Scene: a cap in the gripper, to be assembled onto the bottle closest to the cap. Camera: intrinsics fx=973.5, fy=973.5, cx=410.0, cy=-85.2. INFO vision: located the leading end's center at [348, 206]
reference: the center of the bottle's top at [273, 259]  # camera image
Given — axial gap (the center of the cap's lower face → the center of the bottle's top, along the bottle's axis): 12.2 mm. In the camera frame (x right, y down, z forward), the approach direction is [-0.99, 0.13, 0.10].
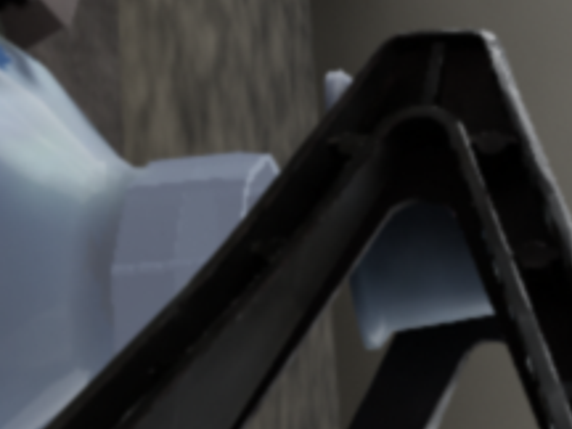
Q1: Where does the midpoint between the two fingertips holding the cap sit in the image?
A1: [480, 135]
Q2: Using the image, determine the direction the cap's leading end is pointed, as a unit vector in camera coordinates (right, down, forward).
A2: [-0.99, 0.16, -0.03]
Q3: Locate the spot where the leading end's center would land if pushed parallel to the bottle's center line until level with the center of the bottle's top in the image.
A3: [255, 216]
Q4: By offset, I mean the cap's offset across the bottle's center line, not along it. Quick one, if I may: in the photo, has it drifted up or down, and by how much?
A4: Up, 5.6 mm
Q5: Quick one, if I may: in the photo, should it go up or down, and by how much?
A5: Down, 5.6 mm
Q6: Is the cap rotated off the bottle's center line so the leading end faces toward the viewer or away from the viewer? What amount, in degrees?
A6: Toward, 6°
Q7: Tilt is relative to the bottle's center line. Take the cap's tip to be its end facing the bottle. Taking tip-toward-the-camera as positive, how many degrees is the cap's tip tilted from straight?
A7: 6 degrees
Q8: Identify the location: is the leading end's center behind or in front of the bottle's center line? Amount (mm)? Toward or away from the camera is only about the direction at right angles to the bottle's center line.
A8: In front, 7.7 mm
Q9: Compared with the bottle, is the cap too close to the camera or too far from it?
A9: Too close
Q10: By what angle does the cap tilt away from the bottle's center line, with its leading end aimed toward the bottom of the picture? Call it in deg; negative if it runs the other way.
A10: 4
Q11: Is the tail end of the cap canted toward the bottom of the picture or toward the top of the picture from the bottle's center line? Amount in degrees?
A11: Up, 4°
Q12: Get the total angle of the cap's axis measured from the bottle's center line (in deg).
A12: 7°
